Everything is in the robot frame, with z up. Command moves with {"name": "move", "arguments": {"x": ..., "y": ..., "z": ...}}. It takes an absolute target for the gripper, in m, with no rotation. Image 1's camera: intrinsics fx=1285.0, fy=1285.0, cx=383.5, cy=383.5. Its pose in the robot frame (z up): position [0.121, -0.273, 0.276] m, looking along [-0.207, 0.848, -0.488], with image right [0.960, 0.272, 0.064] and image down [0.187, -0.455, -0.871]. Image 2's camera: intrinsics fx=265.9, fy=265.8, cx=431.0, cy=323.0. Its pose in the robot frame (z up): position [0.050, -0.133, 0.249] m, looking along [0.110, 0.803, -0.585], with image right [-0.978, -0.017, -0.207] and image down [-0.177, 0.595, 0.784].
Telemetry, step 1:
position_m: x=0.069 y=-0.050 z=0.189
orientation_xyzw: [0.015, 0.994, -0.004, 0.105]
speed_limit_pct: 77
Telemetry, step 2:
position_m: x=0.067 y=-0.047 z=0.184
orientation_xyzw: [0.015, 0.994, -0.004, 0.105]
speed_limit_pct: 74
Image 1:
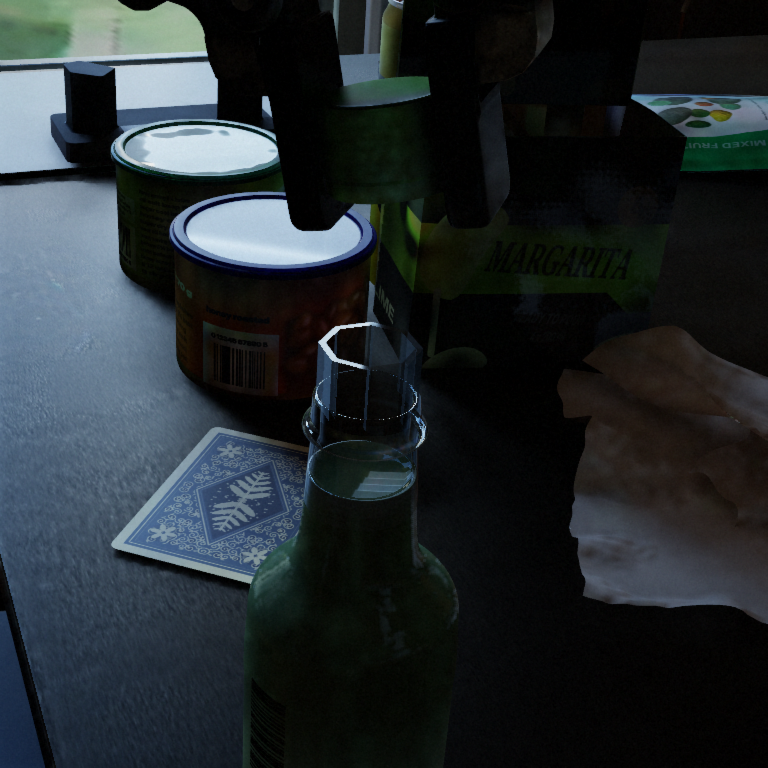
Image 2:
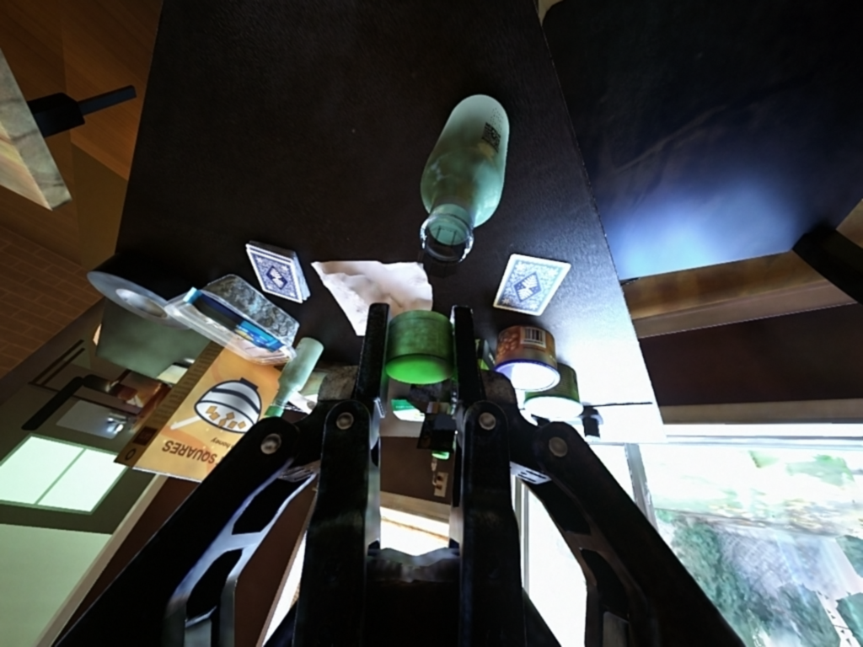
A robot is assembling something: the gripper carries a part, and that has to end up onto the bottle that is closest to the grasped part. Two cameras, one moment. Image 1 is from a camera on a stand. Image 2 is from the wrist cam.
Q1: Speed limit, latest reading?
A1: 74%

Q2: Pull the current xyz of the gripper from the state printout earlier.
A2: x=0.067 y=-0.047 z=0.184

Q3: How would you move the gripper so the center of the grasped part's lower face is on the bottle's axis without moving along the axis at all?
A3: {"name": "move", "arguments": {"x": 0.066, "y": -0.054, "z": 0.184}}
